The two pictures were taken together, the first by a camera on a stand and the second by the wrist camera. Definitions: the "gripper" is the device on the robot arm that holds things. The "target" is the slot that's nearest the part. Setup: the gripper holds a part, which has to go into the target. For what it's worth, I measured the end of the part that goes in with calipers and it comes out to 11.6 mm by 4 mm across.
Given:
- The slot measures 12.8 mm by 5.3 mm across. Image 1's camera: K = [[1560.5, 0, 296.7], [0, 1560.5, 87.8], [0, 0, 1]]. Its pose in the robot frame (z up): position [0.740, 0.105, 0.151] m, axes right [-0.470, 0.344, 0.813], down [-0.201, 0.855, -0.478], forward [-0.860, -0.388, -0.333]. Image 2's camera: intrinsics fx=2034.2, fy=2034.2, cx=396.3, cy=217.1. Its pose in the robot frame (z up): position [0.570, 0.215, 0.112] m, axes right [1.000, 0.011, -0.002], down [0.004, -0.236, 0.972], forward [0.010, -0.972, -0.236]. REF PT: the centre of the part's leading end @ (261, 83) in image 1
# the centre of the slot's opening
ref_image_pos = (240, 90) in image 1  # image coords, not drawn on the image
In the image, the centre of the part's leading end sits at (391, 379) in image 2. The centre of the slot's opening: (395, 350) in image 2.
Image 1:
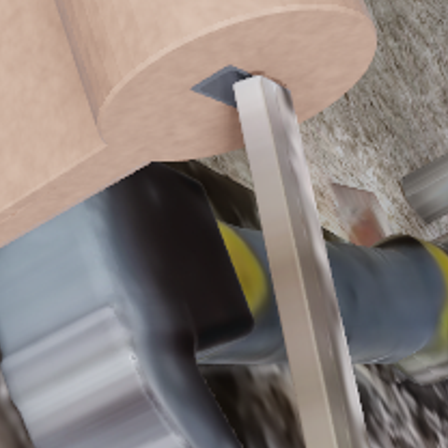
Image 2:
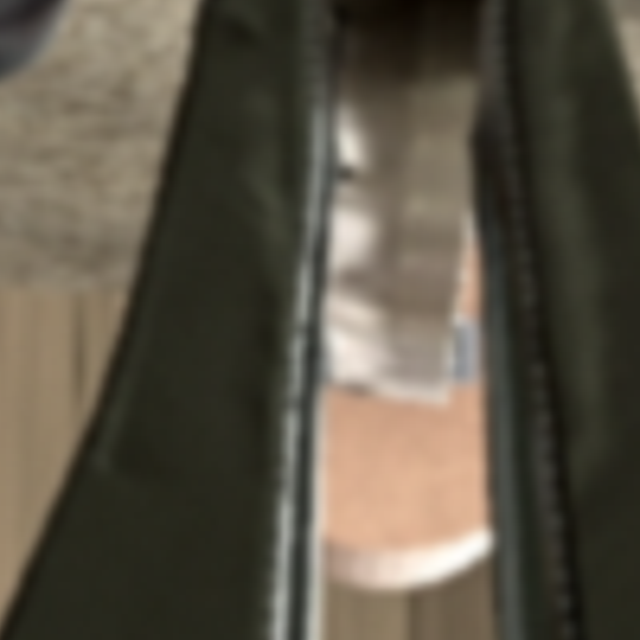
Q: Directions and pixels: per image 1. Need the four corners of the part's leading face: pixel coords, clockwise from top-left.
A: (230, 78), (259, 68), (291, 88), (263, 98)

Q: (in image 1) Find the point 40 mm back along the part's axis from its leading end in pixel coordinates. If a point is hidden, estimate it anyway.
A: (327, 393)

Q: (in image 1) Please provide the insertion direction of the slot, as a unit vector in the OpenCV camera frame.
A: [-0.34, -0.85, 0.40]

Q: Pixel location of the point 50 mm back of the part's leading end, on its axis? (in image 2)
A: (396, 155)

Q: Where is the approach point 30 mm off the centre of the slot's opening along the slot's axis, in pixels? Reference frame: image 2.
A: (404, 286)

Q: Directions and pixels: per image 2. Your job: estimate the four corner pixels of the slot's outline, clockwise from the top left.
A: (327, 323), (462, 323), (463, 378), (327, 378)

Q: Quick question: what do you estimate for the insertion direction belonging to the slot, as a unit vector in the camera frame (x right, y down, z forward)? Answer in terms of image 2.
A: [-0.02, 0.24, 0.97]

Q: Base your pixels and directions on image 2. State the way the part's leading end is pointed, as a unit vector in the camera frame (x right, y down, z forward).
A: [-0.01, 0.40, 0.92]

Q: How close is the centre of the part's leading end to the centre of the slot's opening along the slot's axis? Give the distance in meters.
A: 0.0005 m

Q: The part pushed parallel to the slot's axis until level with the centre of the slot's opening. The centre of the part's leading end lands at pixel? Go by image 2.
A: (391, 380)

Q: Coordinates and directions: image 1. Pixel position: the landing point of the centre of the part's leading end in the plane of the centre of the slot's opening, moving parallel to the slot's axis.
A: (260, 80)

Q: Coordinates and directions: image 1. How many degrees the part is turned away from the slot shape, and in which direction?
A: 7° clockwise

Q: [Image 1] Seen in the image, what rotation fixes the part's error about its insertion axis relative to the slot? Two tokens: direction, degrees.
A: anticlockwise 7

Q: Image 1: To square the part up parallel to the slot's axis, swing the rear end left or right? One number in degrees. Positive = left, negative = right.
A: -8

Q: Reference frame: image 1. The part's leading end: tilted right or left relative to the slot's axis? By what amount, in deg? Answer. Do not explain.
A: Right, 8°

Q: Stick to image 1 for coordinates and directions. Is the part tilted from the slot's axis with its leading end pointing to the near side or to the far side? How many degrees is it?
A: Near side, 5°

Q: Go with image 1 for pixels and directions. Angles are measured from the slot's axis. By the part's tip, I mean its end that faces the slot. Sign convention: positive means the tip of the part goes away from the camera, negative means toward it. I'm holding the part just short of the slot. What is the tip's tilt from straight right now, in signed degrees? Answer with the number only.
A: -5

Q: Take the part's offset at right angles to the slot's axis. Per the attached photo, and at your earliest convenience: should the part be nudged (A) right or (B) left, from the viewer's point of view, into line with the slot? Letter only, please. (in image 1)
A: B

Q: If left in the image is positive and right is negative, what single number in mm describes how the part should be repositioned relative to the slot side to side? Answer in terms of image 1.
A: +2.7 mm

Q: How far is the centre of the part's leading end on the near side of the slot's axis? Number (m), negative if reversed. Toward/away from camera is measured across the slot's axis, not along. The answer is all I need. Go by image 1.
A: 0.0008

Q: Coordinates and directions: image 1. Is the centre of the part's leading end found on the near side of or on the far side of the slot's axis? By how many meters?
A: Near side, 0.0008 m
